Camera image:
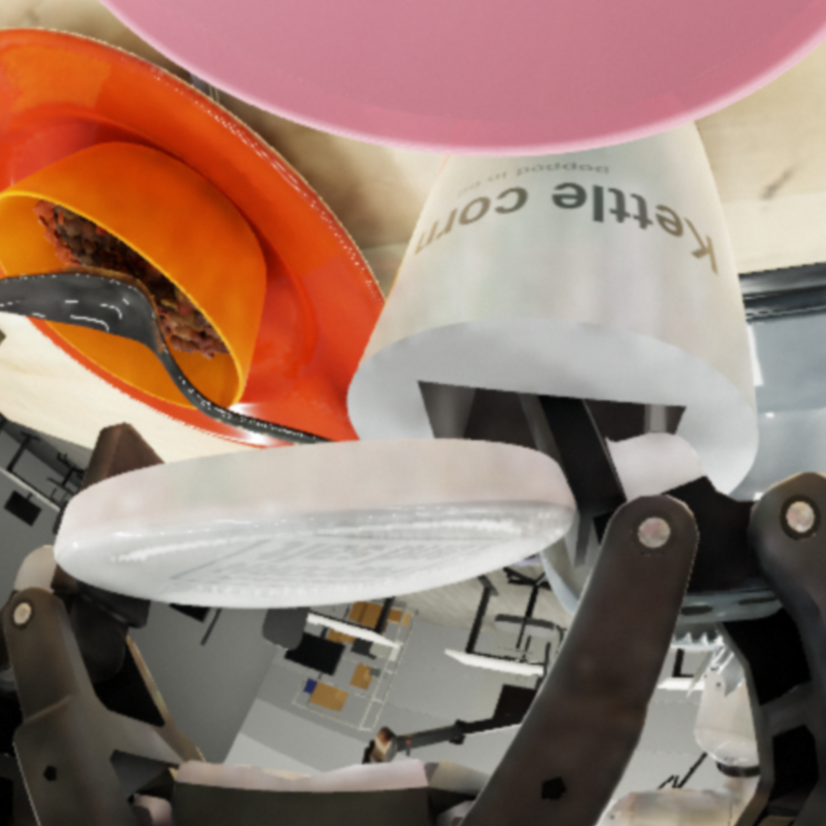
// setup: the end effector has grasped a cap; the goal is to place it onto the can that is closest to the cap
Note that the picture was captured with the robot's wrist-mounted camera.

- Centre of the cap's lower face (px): [316, 536]
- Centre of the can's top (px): [546, 460]
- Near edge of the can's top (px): [622, 327]
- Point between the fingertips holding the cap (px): [319, 379]
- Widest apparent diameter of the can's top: 414 px
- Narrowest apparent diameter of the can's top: 210 px
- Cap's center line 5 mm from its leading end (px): [319, 566]
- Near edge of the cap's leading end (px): [276, 444]
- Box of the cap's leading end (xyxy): [64, 436, 562, 576]
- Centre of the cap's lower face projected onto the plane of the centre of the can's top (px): [368, 409]
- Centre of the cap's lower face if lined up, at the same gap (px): [514, 596]
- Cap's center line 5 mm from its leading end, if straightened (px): [304, 564]
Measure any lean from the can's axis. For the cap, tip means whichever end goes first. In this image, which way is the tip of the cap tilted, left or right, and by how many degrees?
Left, 26 degrees
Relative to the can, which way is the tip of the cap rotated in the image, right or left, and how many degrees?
Left, 26 degrees
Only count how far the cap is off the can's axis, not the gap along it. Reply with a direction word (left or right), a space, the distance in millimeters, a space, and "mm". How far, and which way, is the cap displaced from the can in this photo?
left 33 mm
